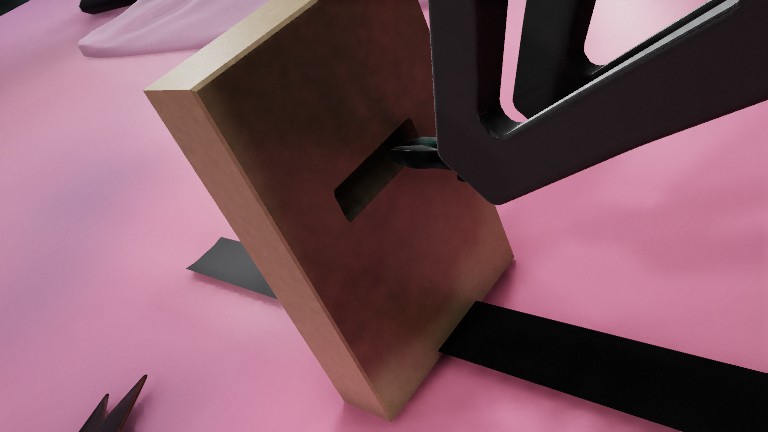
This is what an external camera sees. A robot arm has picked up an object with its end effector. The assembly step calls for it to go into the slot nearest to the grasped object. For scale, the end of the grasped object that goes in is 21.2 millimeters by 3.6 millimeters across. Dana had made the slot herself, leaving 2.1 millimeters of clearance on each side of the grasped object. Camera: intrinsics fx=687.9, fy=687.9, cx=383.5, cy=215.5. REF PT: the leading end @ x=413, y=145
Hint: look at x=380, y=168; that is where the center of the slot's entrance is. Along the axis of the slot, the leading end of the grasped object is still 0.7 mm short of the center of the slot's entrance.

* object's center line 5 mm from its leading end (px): x=432, y=147
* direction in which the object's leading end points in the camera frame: [-0.71, -0.13, 0.69]
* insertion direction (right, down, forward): [-0.72, -0.12, 0.69]
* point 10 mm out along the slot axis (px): x=418, y=171
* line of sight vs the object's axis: 48 degrees
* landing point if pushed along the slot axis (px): x=411, y=145
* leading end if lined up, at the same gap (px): x=382, y=168
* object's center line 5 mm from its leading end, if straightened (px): x=432, y=147
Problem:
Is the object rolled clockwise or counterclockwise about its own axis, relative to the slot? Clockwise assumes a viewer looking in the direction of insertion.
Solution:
clockwise
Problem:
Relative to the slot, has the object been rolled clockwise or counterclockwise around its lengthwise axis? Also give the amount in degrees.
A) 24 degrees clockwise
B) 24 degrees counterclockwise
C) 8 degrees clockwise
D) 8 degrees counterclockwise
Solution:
A
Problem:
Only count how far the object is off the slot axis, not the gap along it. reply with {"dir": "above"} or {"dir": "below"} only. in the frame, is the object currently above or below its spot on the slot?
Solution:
{"dir": "above"}
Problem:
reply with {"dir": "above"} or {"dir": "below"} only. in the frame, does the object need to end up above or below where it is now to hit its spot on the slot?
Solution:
{"dir": "below"}
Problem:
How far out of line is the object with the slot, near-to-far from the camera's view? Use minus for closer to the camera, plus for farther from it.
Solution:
+8.6 mm
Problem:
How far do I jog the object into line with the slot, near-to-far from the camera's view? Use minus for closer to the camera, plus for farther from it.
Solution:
-8.6 mm
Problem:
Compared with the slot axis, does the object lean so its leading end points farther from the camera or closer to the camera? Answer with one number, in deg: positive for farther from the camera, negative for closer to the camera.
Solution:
1
